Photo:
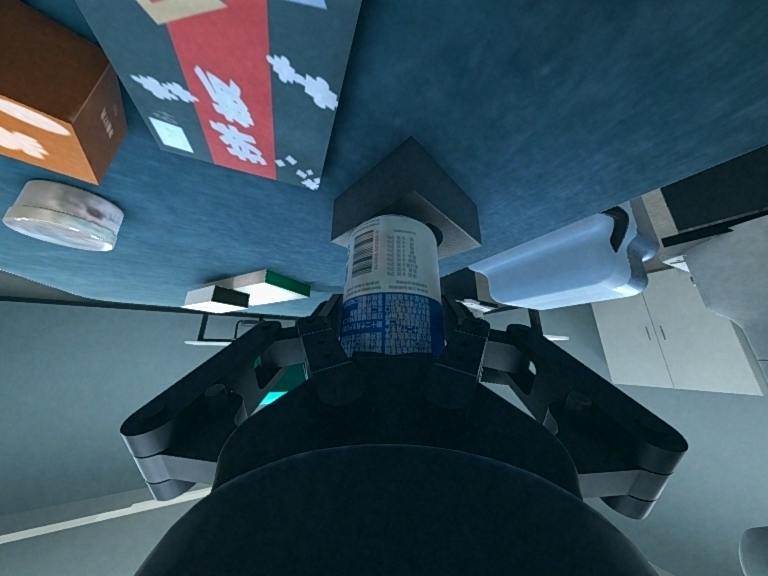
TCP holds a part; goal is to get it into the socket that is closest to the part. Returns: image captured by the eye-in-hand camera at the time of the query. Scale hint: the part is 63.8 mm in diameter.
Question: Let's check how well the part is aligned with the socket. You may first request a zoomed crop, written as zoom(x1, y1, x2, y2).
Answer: zoom(240, 130, 520, 410)
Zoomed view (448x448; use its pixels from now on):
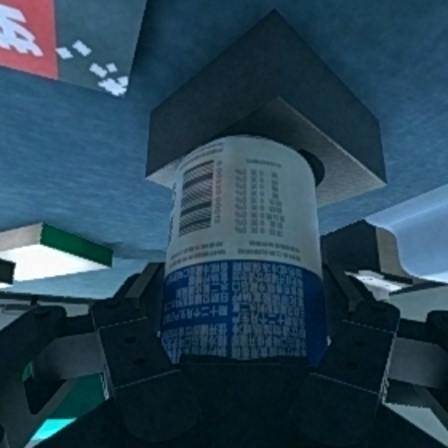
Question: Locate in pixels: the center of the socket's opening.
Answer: [263, 178]
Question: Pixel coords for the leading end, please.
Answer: [243, 169]
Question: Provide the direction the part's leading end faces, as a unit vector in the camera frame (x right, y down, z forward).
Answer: [0.02, -0.93, 0.38]
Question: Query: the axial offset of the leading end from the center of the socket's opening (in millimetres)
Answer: 10.6 mm
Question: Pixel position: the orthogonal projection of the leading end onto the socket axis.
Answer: [263, 196]
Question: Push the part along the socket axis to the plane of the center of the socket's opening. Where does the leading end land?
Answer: [243, 149]
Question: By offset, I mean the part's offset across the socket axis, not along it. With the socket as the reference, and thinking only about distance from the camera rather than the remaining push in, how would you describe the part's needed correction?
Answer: Further from the camera
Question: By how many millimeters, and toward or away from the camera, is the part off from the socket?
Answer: 29.6 mm toward the camera.
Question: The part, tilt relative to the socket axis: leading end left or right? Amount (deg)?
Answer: Right, 1 degree
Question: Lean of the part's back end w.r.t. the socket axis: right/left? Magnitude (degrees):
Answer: Left, 1 degree
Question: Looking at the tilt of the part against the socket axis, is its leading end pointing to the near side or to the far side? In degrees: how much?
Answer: Far side, 6 degrees
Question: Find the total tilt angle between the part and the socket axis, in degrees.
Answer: 6 degrees
